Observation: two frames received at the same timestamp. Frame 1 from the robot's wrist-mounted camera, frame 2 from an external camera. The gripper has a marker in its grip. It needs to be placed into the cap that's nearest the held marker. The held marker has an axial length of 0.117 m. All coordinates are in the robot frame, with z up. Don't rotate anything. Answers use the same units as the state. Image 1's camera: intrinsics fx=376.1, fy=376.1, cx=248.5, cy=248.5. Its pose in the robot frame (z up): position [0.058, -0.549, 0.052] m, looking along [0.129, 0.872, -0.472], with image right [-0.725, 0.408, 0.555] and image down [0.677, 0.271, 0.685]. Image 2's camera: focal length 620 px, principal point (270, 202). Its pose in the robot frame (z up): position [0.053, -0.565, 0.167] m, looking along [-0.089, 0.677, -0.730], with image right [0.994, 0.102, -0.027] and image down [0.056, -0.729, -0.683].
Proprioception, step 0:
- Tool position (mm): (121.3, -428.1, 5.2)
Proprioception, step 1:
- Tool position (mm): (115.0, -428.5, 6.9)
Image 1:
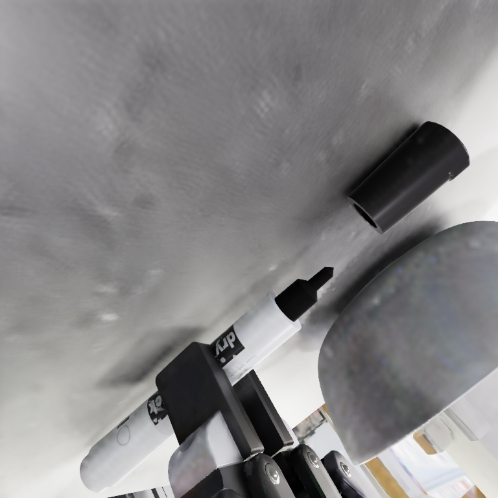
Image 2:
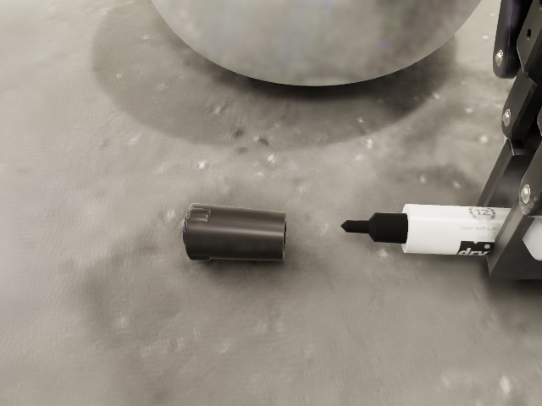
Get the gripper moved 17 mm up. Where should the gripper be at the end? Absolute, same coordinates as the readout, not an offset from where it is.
(115.0, -428.5, 23.9)
